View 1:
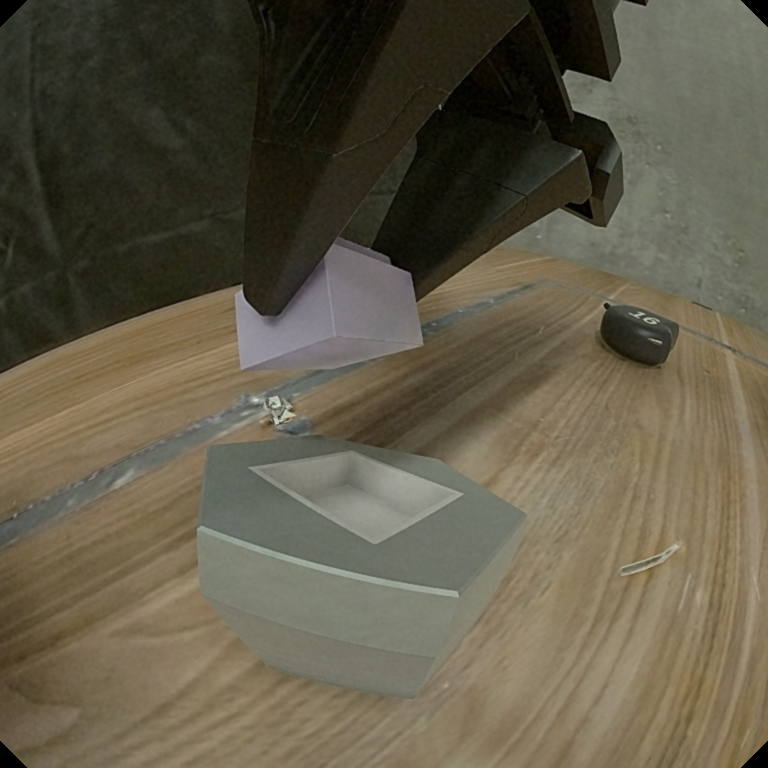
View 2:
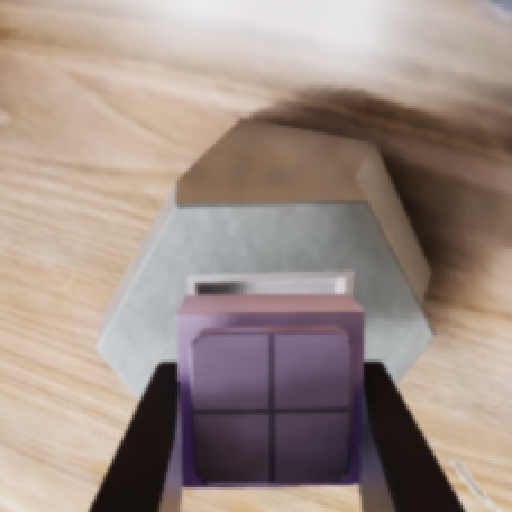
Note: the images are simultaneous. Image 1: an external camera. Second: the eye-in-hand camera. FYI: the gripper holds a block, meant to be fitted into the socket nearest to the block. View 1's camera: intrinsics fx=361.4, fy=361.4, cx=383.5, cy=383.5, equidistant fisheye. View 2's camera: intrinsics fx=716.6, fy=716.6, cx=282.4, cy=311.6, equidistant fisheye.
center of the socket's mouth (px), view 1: (360, 484)
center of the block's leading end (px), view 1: (333, 357)
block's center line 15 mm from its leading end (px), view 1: (325, 297)
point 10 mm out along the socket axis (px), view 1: (367, 444)
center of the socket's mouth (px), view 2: (269, 343)
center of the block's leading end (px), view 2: (267, 373)
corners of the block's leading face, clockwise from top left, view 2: (184, 294), (348, 293), (345, 446), (190, 449)
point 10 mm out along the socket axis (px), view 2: (274, 367)
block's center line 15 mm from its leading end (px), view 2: (270, 396)
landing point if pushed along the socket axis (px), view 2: (255, 301)
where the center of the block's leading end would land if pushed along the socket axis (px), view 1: (315, 469)
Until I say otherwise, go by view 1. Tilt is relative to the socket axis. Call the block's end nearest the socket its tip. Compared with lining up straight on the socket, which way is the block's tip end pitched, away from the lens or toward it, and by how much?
Toward the lens, 11°
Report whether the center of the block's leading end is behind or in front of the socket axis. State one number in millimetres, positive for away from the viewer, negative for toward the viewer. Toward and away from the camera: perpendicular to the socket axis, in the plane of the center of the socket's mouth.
4.8
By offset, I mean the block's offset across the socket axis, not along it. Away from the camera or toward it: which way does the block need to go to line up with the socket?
toward
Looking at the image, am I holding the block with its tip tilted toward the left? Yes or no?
No
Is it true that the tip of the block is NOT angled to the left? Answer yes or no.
yes
